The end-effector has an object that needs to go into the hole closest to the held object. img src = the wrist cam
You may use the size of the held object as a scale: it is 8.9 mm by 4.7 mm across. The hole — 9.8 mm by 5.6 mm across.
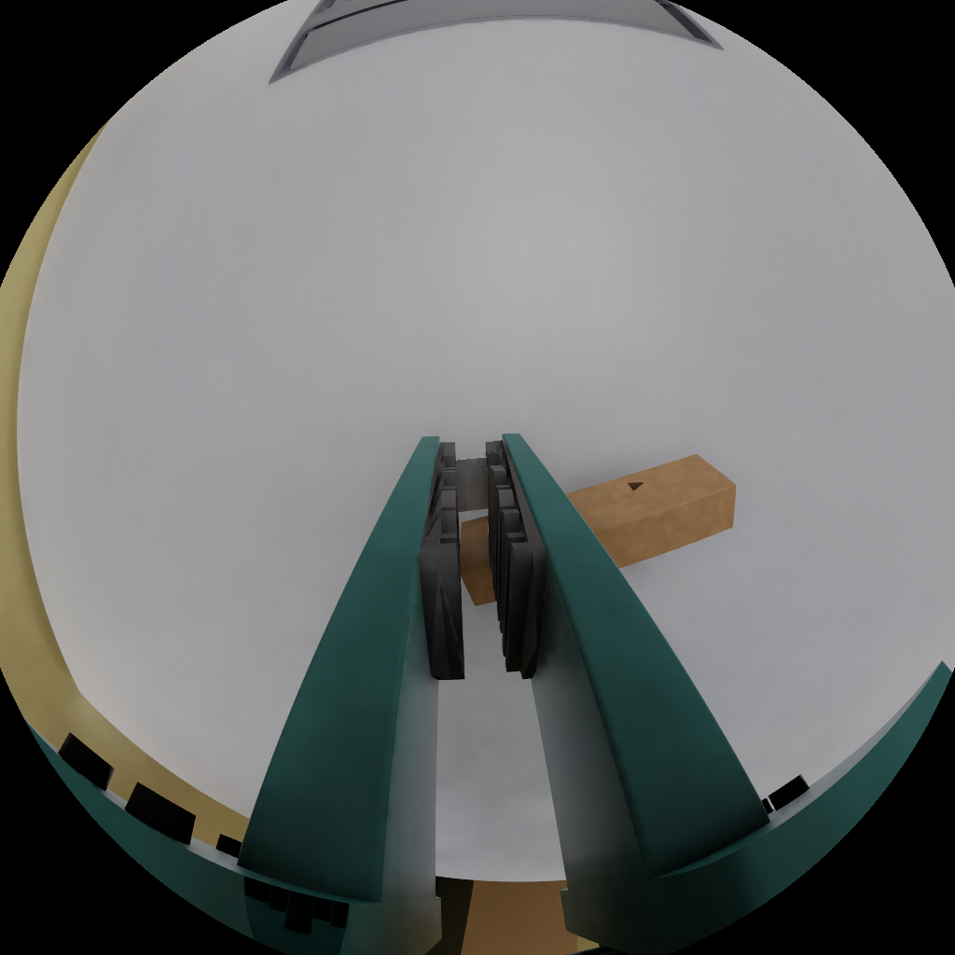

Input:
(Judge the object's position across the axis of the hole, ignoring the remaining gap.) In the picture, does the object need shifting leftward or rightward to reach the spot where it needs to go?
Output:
It needs shifting rightward.
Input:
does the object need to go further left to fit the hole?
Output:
no
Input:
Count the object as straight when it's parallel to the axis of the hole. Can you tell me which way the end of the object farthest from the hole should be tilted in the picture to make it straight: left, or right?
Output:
Left
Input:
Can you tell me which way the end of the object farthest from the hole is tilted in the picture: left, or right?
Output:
Right
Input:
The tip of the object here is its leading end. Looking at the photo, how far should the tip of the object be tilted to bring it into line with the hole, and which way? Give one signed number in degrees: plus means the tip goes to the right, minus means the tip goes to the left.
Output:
17°
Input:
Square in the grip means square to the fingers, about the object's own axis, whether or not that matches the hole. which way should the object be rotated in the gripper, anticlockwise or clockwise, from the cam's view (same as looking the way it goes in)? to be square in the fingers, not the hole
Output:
clockwise
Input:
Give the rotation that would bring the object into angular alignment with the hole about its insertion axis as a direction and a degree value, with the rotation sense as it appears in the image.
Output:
clockwise 12 deg
